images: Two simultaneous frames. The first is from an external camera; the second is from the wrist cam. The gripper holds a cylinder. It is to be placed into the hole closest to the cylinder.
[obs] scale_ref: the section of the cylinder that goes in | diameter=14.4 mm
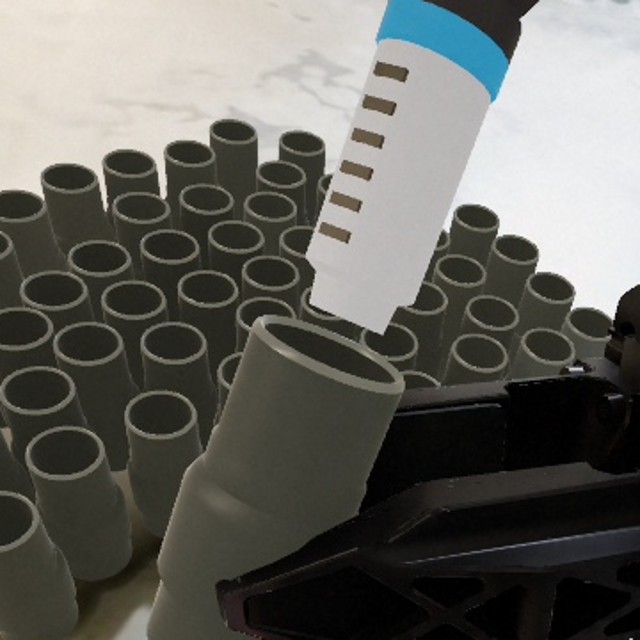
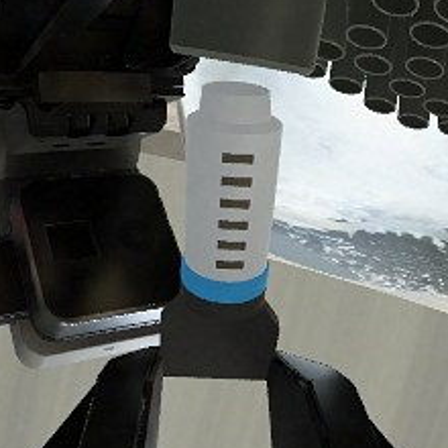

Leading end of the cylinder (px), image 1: [346, 319]
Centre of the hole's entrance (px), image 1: [333, 349]
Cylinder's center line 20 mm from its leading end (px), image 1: [403, 160]
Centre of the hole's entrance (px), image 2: [241, 60]
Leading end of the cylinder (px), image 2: [236, 88]
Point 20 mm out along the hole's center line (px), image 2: [222, 187]
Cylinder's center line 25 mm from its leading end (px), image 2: [227, 233]
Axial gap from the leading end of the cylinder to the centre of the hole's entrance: 4.2 mm
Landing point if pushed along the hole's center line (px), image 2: [240, 60]
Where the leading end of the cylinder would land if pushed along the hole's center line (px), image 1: [334, 350]
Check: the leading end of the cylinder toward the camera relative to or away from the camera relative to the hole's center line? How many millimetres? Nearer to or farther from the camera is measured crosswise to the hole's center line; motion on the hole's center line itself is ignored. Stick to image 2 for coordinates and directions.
0.1 mm away
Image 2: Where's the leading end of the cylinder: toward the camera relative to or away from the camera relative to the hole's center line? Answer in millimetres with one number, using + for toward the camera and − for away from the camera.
-0.1
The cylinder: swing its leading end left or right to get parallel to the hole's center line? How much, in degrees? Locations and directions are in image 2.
5 degrees right
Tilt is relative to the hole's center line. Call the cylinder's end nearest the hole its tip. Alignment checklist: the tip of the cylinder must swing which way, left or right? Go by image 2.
right
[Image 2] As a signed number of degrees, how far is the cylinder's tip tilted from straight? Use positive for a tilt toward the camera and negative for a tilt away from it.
+8°
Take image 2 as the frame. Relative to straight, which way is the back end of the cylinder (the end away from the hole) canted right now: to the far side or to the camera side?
Far side
